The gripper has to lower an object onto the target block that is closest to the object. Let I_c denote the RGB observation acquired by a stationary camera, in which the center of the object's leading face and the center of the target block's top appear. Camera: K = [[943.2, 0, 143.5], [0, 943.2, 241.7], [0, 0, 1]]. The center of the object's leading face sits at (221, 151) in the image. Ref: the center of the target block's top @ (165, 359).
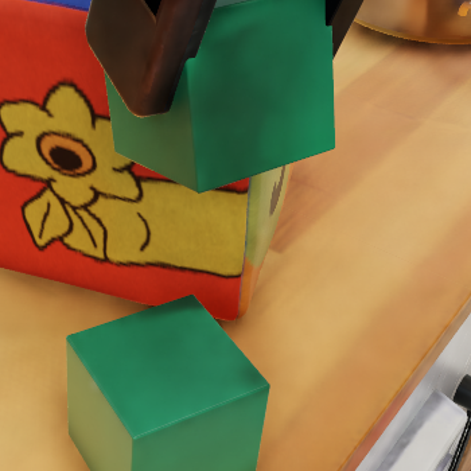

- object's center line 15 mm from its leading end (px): (215, 71)
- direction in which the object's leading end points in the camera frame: [0.11, 0.90, 0.42]
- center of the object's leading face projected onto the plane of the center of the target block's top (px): (206, 300)
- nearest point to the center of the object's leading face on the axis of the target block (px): (176, 205)
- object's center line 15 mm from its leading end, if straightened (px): (229, 77)
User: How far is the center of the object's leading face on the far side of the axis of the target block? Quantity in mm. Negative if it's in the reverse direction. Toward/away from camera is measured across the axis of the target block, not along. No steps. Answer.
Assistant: 18
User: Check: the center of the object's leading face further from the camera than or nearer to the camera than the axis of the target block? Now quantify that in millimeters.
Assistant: further, 18 mm
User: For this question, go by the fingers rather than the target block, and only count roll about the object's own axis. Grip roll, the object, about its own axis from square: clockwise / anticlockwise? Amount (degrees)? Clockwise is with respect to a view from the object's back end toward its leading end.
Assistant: 0°
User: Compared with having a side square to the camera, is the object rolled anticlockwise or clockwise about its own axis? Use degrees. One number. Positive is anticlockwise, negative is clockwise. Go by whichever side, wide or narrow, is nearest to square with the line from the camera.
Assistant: 33
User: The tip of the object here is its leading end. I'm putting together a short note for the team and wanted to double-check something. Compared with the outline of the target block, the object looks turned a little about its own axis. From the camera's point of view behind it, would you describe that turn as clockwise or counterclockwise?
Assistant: Counterclockwise
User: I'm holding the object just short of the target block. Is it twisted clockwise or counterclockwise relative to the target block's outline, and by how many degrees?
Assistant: Counterclockwise, 3 degrees.
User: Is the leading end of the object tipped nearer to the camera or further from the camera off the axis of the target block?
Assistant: nearer
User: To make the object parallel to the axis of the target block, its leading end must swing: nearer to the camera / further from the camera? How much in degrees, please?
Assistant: further, 13°
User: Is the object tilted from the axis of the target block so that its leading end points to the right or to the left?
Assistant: right
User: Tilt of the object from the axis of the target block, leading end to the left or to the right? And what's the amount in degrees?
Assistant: right, 9°
